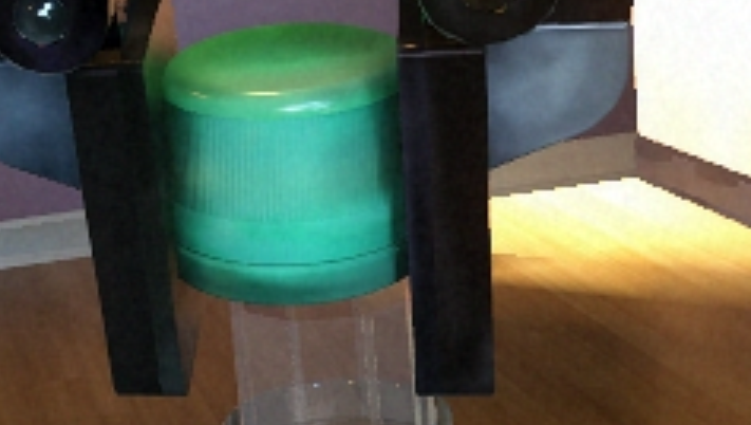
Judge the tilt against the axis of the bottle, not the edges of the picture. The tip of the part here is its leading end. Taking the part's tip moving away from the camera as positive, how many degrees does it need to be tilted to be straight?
-8°
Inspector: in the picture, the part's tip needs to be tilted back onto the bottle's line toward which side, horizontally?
Right
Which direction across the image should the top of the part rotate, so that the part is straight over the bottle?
Left
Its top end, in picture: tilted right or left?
right
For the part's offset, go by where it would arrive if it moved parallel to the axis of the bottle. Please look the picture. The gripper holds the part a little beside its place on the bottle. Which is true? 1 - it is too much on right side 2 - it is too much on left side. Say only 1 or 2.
2
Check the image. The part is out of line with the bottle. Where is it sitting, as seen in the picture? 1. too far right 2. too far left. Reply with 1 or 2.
2
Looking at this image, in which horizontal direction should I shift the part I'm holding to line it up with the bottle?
To the right.
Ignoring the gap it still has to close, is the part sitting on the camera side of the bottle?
Yes
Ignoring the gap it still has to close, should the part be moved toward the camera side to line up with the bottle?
No
